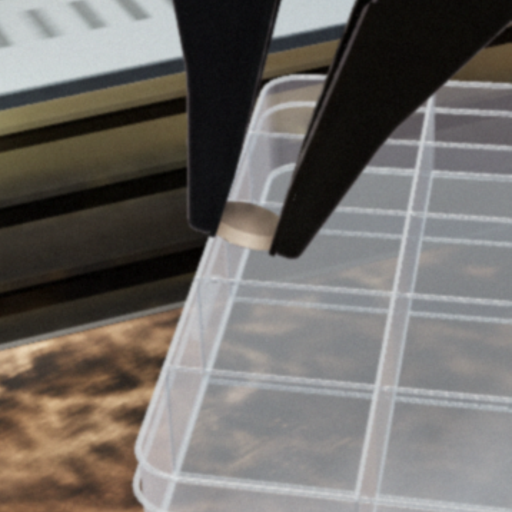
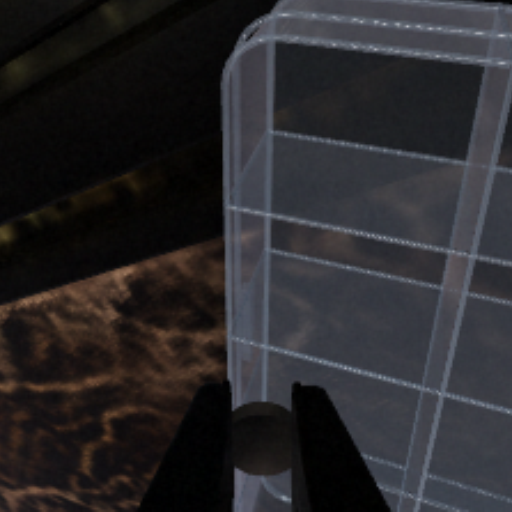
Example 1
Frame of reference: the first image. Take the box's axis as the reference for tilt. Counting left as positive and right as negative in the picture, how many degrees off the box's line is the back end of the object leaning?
-16°

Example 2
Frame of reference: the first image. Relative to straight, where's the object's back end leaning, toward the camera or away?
It's leaning away from the camera.

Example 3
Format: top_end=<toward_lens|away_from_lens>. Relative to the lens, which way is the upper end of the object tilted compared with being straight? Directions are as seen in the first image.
top_end=away_from_lens

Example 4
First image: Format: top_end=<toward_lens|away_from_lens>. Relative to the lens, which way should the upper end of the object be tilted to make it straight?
top_end=toward_lens

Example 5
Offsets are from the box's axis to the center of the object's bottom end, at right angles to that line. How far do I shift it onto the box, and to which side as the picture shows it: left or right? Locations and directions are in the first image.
9.7 mm to the right

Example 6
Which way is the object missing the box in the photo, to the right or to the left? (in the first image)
It's missing it to the left.

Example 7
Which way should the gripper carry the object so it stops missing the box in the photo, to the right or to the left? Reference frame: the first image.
It should carry it to the right.
